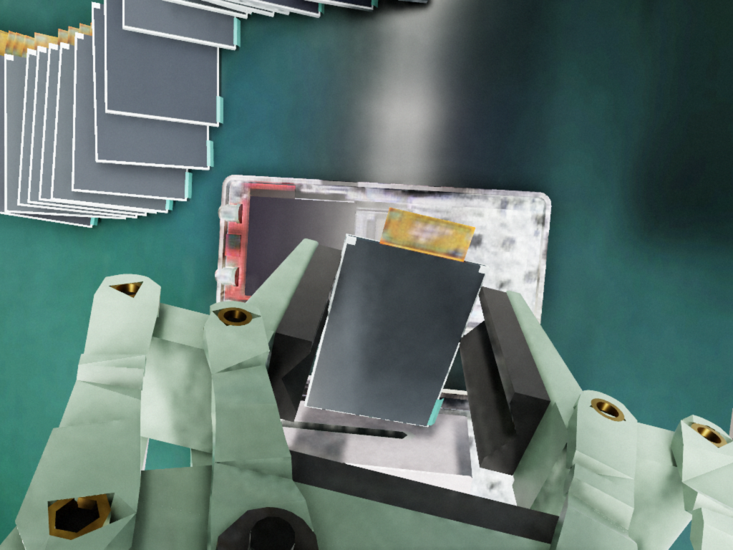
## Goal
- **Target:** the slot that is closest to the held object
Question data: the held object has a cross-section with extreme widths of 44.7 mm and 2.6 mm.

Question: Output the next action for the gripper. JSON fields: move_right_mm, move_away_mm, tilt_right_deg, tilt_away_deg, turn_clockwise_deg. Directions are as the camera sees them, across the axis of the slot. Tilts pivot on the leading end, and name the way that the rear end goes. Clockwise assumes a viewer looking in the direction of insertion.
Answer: {"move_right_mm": -9.2, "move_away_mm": 4.5, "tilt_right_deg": -13, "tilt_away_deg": -5, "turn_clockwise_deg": 9}
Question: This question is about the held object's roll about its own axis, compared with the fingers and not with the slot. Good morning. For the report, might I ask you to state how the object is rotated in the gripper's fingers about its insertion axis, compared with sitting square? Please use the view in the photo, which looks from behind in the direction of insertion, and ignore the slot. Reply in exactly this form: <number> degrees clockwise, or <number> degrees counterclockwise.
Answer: 7 degrees counterclockwise
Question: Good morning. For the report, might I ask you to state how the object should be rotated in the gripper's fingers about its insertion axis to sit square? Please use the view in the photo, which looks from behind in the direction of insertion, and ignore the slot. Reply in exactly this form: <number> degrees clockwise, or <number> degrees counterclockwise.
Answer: 7 degrees clockwise
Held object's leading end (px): (369, 416)
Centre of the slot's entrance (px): (343, 429)
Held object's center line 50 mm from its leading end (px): (410, 284)
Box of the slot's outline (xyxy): [280, 420, 407, 438]
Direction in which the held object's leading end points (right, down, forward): [-0.23, 0.89, 0.39]
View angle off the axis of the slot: 44°
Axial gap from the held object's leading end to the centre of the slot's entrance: 10.6 mm
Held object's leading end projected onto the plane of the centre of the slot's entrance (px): (369, 439)
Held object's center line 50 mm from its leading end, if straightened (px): (372, 287)
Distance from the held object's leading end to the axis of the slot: 10.2 mm
